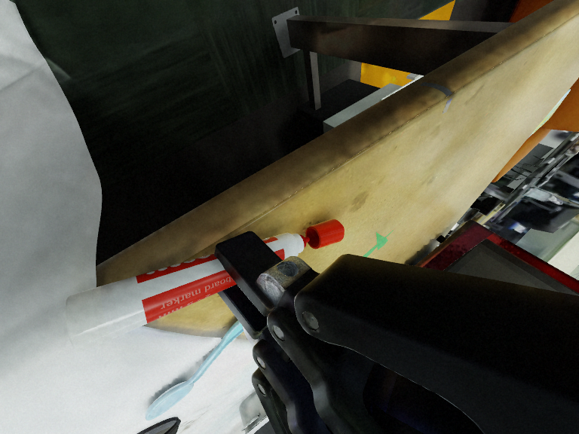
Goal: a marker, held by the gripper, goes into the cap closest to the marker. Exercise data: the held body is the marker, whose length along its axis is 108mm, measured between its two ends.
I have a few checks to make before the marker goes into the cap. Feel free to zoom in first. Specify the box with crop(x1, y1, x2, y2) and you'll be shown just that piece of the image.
crop(260, 200, 360, 300)
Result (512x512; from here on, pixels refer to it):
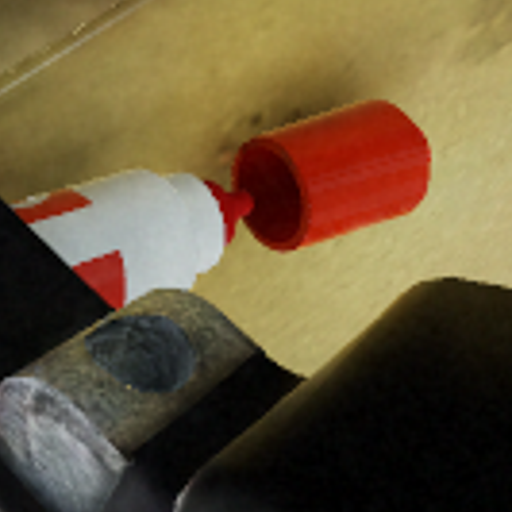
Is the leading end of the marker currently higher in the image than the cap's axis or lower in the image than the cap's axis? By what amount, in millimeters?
Higher, 0.2 mm
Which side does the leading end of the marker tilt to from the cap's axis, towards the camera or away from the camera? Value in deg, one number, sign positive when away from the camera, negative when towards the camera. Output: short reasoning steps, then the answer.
If it were straight, the marker would be seen about 54° from end-on
It's seen about 47° from end-on
Its tail end leans 54 - 47 = 7° towards the camera, so its leading end points away from the camera
Answer: +7
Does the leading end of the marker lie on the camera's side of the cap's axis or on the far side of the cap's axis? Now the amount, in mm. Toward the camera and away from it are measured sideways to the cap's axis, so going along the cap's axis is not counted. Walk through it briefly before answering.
Leading end at [244, 201], cap at [268, 195]
Gap along the axis ≈ 7.3 mm
Pushed straight in, it lands at [286, 187]
Its miss has a component of 19.0 px towards the camera
Scale that way ≈ 4.56 px/mm
Offset = 19.0 / 4.56 = 4.2 mm
Answer: Camera's side, 4.2 mm
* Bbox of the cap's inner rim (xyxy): [236, 147, 302, 242]
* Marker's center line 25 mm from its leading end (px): [93, 256]
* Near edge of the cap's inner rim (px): [298, 185]
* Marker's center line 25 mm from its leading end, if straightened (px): [79, 255]
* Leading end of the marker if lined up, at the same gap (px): [227, 208]
